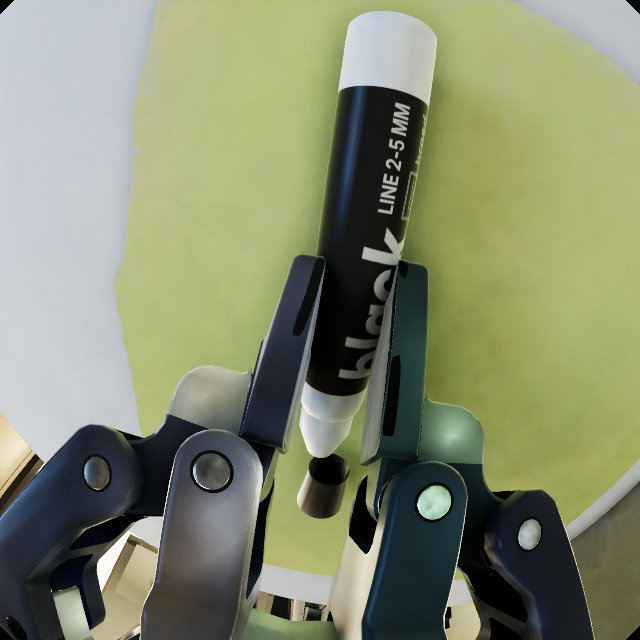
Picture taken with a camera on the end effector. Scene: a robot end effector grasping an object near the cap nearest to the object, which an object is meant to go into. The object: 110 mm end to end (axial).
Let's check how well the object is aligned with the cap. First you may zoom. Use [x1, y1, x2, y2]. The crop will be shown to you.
[200, 310, 440, 550]
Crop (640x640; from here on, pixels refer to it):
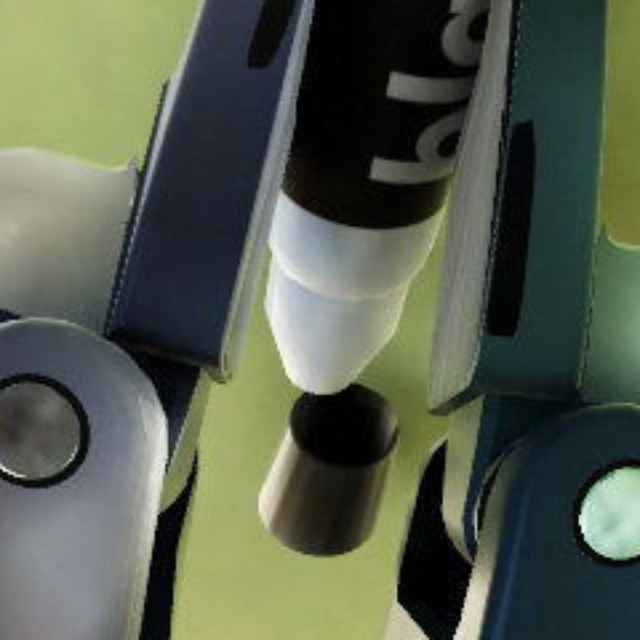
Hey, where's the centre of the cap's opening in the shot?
x=345, y=423
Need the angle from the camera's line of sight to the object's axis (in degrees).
41.4
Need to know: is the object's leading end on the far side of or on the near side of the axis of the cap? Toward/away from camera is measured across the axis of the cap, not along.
Near side
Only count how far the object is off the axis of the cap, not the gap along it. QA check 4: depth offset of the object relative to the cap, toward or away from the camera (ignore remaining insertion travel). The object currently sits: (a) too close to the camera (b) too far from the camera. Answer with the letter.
a
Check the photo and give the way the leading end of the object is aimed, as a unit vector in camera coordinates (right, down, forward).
[-0.14, 0.90, 0.42]
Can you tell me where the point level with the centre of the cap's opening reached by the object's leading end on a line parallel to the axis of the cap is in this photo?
x=298, y=450
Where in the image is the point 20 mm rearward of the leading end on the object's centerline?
x=347, y=239
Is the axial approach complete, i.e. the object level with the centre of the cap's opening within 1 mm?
No
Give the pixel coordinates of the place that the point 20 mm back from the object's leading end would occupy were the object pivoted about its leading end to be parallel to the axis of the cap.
x=349, y=242
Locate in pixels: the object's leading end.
x=319, y=367
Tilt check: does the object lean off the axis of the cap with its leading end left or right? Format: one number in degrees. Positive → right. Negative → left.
1.1
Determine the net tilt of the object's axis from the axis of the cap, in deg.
1.5
